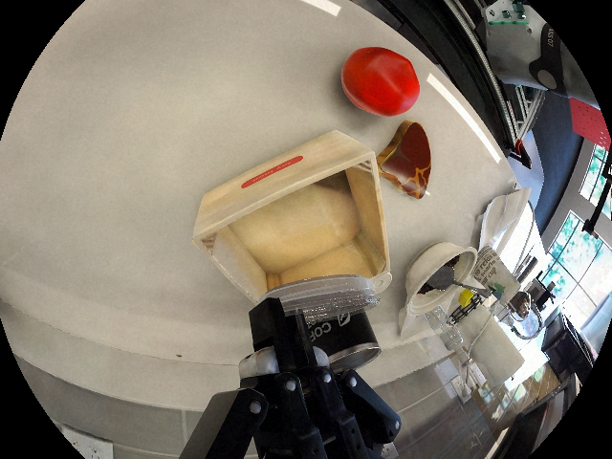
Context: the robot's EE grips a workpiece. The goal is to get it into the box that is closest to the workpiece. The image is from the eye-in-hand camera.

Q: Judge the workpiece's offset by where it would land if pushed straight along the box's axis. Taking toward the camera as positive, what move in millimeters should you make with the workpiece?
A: -6.6 mm
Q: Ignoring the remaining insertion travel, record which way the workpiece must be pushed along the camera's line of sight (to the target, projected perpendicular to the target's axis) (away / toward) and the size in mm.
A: Away, 6.6 mm
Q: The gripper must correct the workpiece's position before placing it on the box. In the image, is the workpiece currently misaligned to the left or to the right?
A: To the left
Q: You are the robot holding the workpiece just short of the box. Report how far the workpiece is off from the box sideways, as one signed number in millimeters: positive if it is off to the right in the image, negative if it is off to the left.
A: -7.0 mm
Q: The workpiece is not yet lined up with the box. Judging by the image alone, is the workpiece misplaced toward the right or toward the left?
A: Toward the left
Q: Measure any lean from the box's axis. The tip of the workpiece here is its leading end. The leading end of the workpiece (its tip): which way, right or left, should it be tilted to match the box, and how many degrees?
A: Left, 11°
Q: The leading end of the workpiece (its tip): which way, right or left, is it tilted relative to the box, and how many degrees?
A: Right, 11°
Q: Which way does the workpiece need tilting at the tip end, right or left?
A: Left
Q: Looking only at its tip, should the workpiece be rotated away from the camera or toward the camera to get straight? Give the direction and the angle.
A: Away from the camera, 23°
